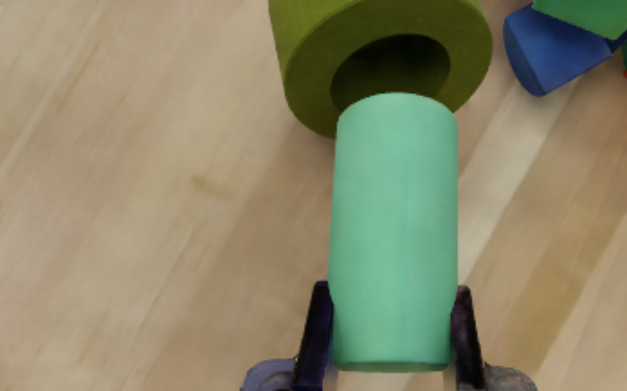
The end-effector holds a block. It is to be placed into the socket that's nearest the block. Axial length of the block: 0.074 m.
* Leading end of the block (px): (397, 127)
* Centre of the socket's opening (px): (390, 82)
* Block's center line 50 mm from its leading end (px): (392, 284)
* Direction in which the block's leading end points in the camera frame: [0.02, -0.97, 0.24]

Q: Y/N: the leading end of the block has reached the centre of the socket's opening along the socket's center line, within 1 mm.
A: No
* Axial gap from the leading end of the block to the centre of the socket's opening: 18.7 mm
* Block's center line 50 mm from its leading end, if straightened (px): (436, 278)
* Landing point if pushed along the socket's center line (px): (383, 78)

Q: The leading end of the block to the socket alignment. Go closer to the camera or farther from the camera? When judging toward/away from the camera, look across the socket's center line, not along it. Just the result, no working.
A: Farther

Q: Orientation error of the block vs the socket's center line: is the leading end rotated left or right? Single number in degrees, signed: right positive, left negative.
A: 14

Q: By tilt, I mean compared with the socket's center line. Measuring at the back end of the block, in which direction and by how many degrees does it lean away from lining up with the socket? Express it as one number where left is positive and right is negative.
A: +14°
